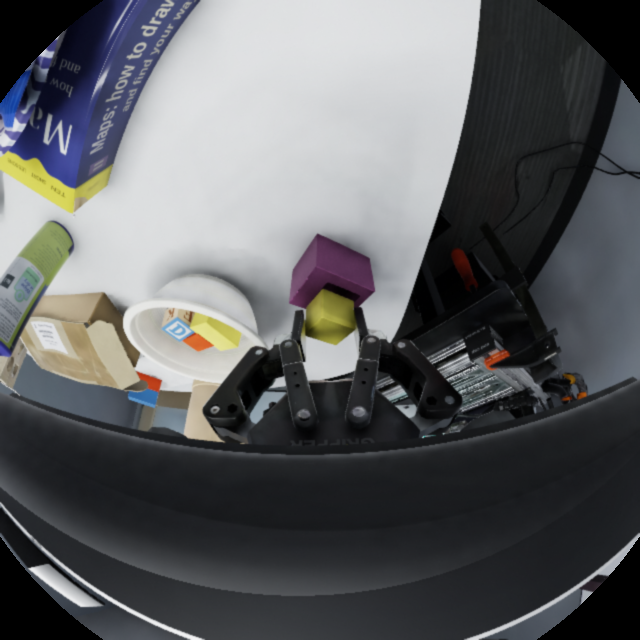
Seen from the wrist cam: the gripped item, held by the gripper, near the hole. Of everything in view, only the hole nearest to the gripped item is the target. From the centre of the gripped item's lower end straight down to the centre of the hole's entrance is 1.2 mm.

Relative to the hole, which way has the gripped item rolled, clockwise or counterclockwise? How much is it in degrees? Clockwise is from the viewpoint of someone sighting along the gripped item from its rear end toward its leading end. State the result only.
1° clockwise
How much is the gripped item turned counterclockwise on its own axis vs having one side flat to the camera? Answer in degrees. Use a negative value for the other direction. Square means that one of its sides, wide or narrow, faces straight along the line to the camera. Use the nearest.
-31
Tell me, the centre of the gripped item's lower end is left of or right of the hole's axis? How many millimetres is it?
4 mm left
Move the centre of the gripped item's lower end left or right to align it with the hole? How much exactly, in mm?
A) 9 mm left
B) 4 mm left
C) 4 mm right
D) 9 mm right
C
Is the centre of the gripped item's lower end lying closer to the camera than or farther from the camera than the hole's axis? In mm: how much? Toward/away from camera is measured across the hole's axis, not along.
3 mm farther
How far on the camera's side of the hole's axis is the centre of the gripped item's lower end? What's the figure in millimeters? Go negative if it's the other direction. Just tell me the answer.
-3
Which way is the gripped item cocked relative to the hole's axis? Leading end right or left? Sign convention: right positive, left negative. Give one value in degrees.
+1
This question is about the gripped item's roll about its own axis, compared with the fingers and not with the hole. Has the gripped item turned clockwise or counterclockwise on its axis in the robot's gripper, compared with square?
Clockwise
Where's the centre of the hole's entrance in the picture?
(334, 299)
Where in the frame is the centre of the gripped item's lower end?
(329, 303)
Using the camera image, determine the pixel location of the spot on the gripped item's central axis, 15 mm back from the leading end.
(329, 319)
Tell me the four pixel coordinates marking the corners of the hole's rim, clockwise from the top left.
(327, 281), (361, 295), (341, 315), (309, 303)
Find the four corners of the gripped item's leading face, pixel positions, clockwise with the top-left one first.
(322, 287), (354, 300), (335, 318), (305, 307)
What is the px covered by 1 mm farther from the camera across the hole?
0.8
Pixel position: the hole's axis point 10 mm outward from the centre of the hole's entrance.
(335, 309)
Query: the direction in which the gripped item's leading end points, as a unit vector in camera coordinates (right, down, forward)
[0.02, -0.81, 0.58]
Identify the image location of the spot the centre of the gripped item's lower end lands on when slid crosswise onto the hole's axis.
(334, 300)
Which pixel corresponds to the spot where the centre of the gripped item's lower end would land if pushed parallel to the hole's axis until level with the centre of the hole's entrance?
(329, 302)
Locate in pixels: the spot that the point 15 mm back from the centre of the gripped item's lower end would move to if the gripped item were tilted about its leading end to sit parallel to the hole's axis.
(329, 318)
